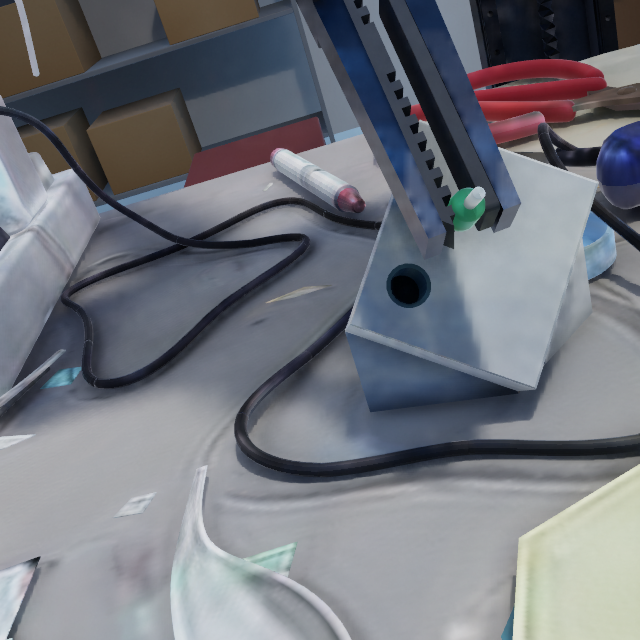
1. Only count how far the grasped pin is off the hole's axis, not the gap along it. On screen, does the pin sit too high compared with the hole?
Yes

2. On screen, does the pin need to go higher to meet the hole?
No

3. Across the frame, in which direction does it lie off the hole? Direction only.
right

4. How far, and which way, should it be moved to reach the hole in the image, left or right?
5.9 mm left

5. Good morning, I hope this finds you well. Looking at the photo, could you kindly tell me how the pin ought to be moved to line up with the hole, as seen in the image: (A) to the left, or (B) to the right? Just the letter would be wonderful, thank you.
A
